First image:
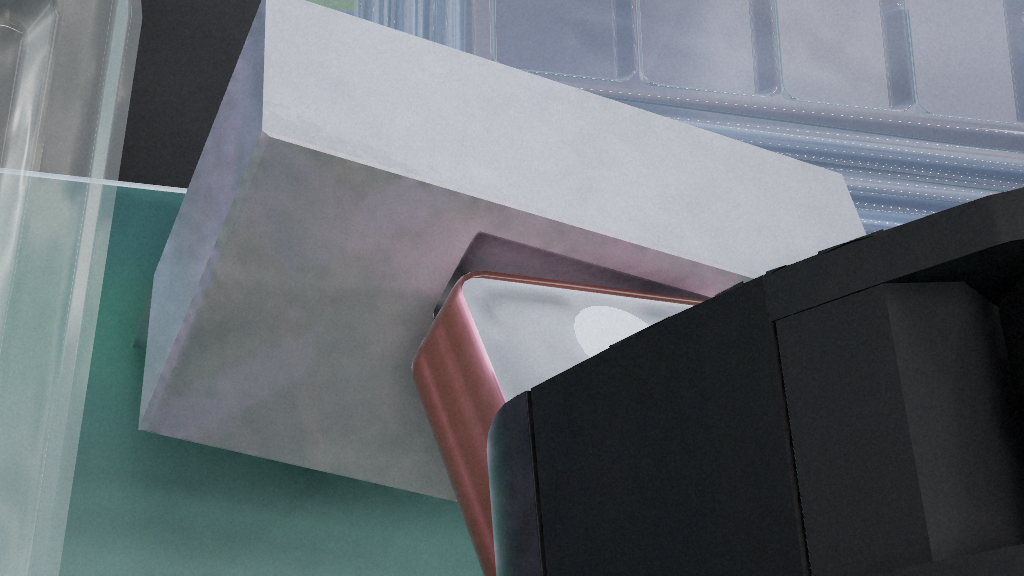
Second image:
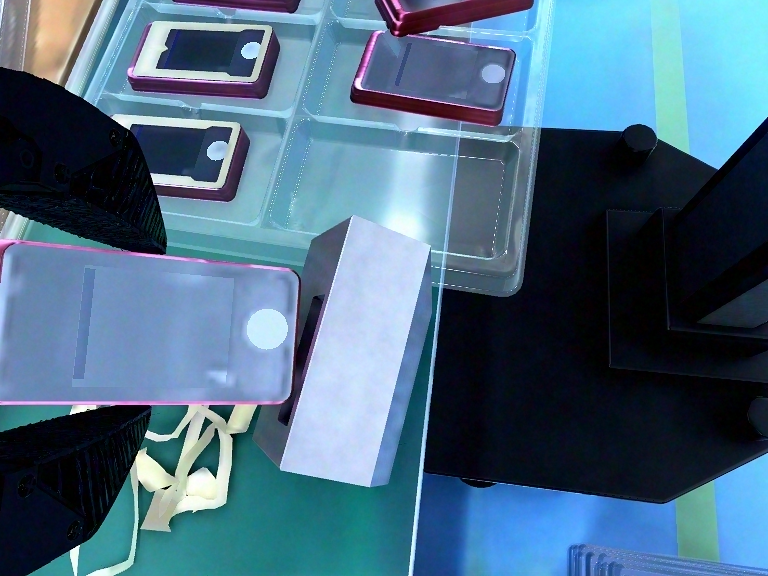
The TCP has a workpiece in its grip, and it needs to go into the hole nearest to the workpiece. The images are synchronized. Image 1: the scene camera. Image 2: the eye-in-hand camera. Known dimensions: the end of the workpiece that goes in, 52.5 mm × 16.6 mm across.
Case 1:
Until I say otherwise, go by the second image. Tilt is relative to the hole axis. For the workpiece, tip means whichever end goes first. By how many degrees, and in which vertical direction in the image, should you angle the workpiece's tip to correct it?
13° down
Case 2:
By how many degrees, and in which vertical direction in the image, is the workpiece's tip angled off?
13° up
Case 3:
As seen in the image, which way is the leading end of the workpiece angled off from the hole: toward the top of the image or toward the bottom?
top
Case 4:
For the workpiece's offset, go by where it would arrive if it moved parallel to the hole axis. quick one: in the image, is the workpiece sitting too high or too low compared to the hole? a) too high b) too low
a
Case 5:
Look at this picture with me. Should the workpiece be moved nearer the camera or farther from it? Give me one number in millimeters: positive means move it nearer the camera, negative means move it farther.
-1.6 mm
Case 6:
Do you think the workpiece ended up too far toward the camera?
Yes
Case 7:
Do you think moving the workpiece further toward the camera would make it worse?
Yes
